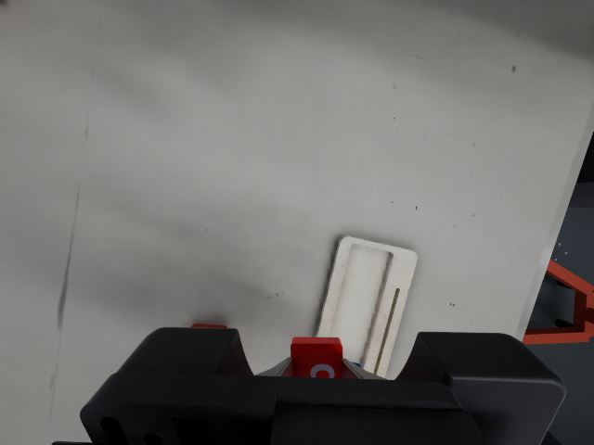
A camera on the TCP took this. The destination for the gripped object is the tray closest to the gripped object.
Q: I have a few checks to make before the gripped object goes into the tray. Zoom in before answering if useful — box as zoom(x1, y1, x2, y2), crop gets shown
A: zoom(160, 135, 470, 445)
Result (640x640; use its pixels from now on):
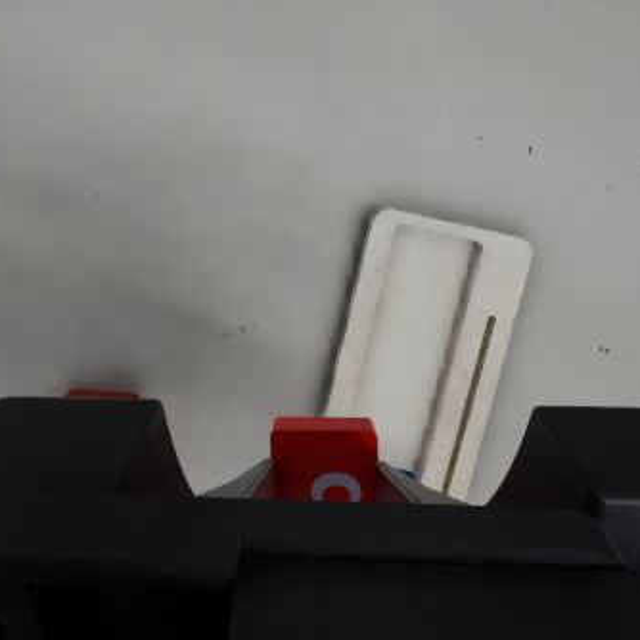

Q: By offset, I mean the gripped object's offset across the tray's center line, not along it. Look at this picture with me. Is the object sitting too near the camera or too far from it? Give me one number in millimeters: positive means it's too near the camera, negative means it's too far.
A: -8 mm

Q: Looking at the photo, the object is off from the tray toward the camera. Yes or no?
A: No

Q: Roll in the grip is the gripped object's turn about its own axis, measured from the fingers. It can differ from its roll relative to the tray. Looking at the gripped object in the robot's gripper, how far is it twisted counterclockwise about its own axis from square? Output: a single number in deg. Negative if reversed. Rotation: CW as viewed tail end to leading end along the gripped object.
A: 1

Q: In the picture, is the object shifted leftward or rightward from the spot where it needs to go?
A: It's shifted leftward.

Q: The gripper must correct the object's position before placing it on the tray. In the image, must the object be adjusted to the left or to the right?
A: To the right

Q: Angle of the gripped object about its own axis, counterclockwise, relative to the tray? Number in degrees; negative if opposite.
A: 14

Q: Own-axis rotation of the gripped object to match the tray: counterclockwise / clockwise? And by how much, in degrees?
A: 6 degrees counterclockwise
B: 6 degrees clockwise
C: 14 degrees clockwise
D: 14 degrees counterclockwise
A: C

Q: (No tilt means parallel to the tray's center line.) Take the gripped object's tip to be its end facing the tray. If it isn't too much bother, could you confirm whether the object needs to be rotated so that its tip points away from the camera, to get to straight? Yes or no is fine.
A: No

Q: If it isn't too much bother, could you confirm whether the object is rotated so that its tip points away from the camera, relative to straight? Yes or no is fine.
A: Yes

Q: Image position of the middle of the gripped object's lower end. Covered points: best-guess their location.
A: [324, 468]

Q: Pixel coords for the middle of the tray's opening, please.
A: [407, 360]

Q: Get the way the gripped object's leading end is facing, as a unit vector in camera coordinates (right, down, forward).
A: [0.06, 0.04, 1.00]

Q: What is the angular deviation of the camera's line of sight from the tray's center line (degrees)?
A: 27 degrees

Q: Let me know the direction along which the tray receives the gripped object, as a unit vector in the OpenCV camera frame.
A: [0.06, -0.08, 0.99]

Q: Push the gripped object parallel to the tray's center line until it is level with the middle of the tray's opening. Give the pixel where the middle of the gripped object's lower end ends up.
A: [321, 396]
